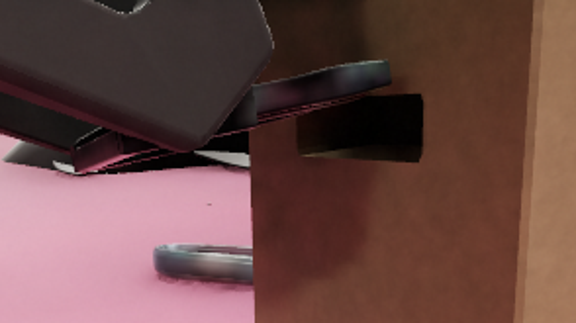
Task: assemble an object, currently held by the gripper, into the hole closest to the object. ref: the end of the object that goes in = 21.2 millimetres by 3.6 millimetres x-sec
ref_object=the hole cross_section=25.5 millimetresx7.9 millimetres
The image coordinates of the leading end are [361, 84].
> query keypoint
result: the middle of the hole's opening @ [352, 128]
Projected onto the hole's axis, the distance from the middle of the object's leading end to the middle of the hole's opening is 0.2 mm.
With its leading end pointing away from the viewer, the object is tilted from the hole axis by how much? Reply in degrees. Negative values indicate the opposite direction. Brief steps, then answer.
If it were straight, the object would be seen about 54° from end-on
It's seen about 56° from end-on
Its tail end leans 56 - 54 = 2° away from the viewer, so its leading end points toward the viewer
So: -2
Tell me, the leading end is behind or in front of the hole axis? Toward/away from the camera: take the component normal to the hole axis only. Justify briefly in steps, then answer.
Leading end at [361, 84], hole at [352, 128]
Gap along the axis ≈ 0.2 mm
Pushed straight in, it lands at [363, 84]
Its miss has a component of 12.2 px toward the viewer
Scale that way ≈ 5.07 px/mm
Offset = 12.2 / 5.07 = 2.4 mm
So: in front
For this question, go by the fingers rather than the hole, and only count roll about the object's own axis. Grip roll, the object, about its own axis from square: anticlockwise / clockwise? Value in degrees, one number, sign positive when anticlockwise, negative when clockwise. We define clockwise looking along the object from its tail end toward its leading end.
2
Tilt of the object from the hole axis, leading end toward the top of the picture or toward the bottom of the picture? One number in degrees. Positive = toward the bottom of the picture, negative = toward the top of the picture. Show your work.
Leading end at [361, 84]
30 mm back along its center line: [136, 132]
If it were straight, that would be at [138, 116]
The difference has a component of 15.4 px toward the bottom of the picture
At about 8.54 px/mm, that's 15.4 / 8.54 = 1.8 mm
Its tail end leans asin(1.8 / 30) = 3° that way, so its leading end points toward the top of the picture
So: -3
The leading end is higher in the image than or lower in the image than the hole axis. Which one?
higher
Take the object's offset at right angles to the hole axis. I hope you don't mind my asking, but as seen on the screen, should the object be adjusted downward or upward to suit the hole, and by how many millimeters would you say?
Downward, 5.2 mm
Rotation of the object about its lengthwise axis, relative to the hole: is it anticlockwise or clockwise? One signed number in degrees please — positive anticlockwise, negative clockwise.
9
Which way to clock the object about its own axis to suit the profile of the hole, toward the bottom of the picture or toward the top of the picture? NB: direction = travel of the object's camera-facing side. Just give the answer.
down
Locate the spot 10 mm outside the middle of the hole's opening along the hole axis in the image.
[282, 138]
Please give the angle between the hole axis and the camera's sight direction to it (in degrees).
55°
